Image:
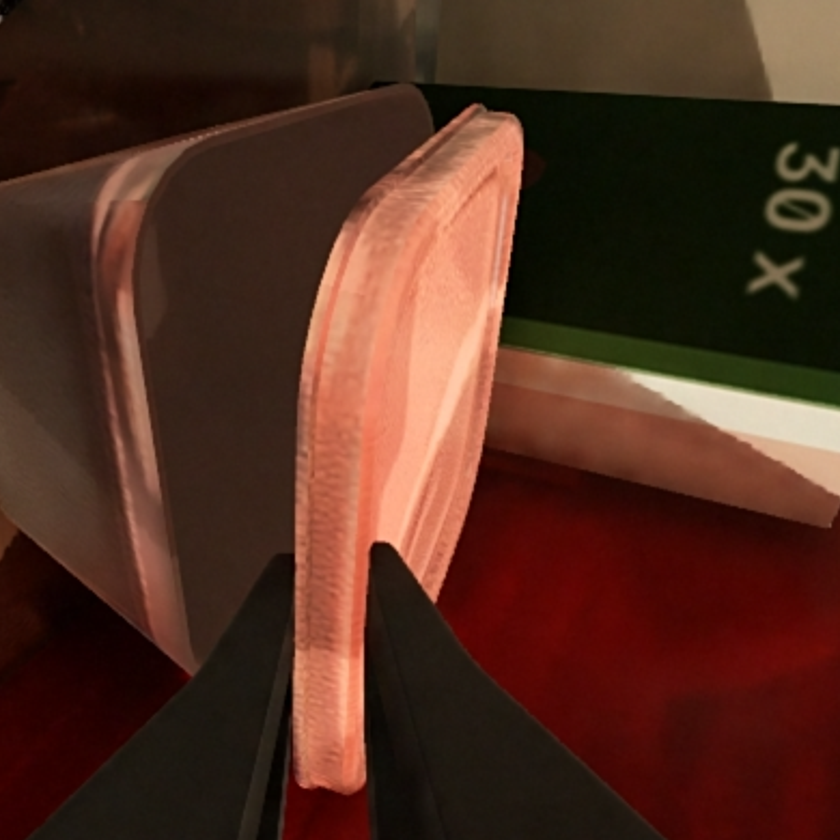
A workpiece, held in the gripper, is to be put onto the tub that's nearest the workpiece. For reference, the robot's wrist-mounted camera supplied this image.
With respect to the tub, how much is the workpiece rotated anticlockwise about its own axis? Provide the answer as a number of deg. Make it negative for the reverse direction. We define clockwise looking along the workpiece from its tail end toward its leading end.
1
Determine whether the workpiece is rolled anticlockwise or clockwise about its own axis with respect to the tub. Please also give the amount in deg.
1° anticlockwise
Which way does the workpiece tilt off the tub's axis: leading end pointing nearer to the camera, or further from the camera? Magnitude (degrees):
10° nearer
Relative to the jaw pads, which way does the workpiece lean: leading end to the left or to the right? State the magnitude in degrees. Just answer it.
70° left
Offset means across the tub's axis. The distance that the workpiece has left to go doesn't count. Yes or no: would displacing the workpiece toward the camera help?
Yes
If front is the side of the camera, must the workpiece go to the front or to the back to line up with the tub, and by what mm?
To the front, 4 mm.
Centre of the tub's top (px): [331, 364]
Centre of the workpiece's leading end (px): [405, 417]
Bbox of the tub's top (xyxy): [108, 70, 438, 737]
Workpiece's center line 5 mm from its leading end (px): [430, 423]
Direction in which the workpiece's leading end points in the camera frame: [-0.95, -0.19, 0.25]
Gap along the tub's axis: 16 mm
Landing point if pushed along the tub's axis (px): [333, 400]
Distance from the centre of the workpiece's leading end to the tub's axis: 8 mm
